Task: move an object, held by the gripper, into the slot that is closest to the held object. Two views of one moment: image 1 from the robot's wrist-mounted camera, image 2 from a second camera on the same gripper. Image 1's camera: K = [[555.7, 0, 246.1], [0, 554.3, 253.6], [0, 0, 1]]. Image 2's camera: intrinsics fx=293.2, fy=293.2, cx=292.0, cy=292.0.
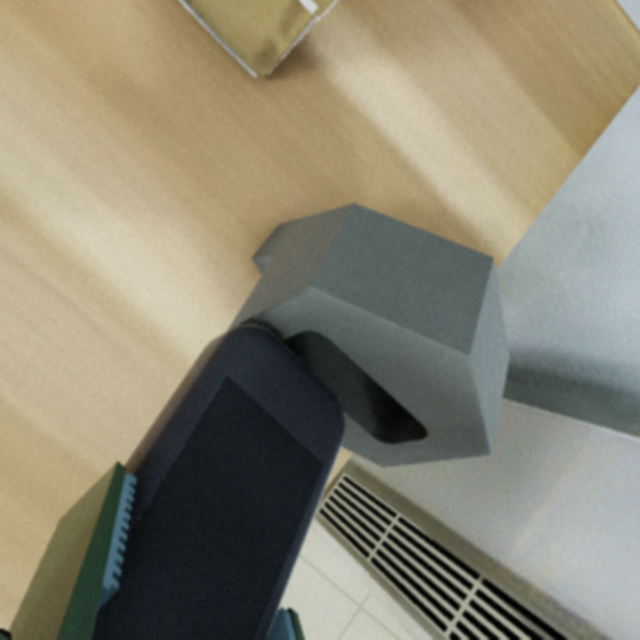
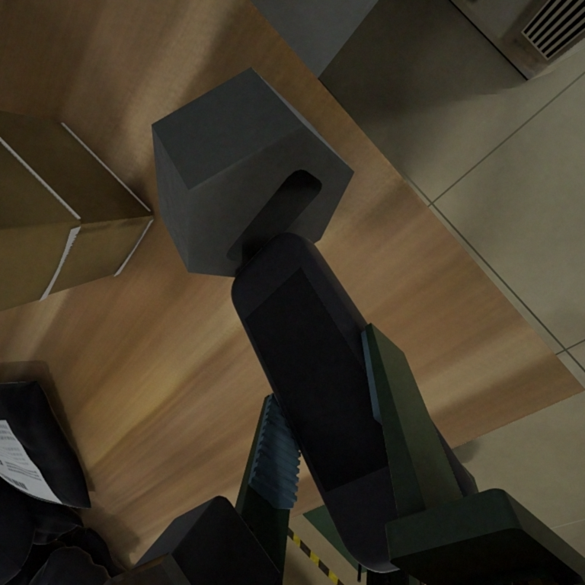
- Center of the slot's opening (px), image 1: [351, 390]
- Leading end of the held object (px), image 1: [288, 365]
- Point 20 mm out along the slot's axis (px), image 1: [334, 433]
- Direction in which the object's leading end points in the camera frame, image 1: [0.44, -0.61, 0.67]
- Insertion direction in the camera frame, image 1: [0.44, -0.64, 0.63]
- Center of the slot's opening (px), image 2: [273, 222]
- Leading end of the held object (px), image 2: [263, 258]
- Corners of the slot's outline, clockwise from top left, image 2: [297, 164], [326, 184], [255, 264], [221, 258]
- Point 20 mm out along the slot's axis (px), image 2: [290, 247]
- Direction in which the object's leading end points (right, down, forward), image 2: [-0.45, -0.79, 0.40]
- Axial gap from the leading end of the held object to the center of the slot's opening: 3.6 mm
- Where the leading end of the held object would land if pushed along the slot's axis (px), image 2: [260, 253]
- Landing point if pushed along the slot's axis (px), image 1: [291, 358]

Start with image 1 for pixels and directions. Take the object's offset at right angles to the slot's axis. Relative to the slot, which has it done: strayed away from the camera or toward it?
toward

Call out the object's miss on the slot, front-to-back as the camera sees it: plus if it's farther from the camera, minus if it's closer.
-1.8 mm

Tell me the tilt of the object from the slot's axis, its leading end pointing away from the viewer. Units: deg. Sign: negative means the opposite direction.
3.1
